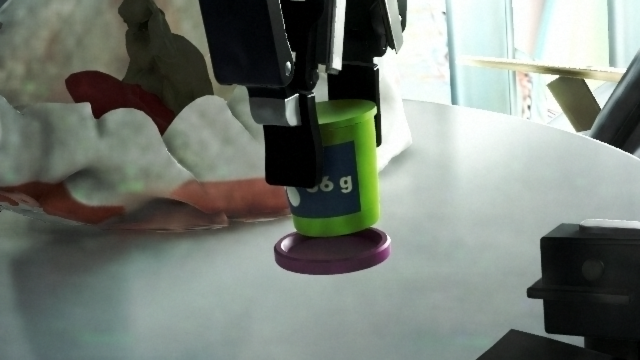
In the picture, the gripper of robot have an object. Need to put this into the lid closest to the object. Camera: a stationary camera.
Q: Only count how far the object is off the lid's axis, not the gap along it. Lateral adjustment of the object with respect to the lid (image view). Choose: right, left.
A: Left
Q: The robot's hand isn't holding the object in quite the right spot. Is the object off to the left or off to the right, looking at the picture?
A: It's off to the right.
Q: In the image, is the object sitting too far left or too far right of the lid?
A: Right
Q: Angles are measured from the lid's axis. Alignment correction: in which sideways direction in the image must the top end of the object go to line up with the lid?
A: Right
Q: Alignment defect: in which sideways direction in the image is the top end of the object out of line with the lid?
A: Left
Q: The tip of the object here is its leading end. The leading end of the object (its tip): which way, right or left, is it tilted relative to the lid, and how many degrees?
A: Right, 4°
